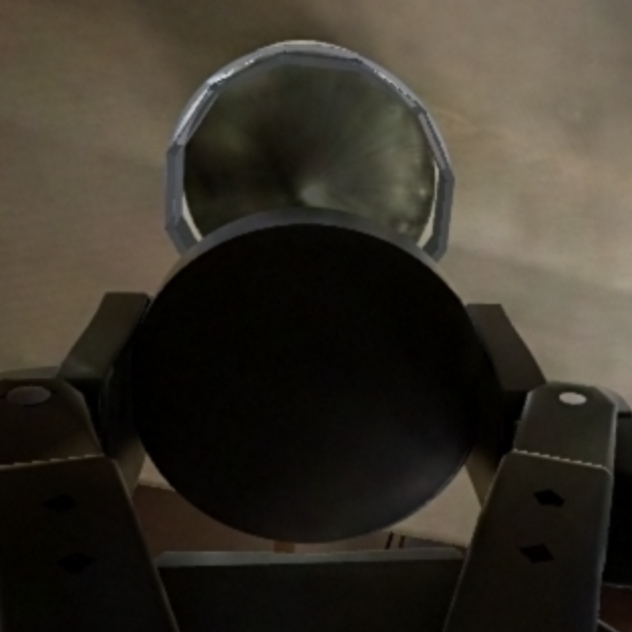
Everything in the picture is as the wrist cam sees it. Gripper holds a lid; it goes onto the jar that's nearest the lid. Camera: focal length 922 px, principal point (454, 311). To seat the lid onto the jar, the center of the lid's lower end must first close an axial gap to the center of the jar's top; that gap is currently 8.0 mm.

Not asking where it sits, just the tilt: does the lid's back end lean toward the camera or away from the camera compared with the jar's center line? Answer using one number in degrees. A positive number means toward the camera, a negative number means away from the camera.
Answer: -1

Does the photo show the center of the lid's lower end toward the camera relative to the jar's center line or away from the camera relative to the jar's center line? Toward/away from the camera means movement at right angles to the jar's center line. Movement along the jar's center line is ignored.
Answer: Away

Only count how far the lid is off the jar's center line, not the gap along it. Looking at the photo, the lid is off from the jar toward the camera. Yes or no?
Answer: No

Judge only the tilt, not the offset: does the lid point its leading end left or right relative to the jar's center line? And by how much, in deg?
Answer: Left, 1 deg
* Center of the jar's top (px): (311, 203)
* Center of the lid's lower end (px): (312, 363)
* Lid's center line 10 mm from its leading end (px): (312, 388)
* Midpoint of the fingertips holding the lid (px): (312, 345)
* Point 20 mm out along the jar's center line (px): (310, 232)
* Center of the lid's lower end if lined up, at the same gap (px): (310, 213)
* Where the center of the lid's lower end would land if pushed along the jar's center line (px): (312, 346)
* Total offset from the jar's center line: 24 mm
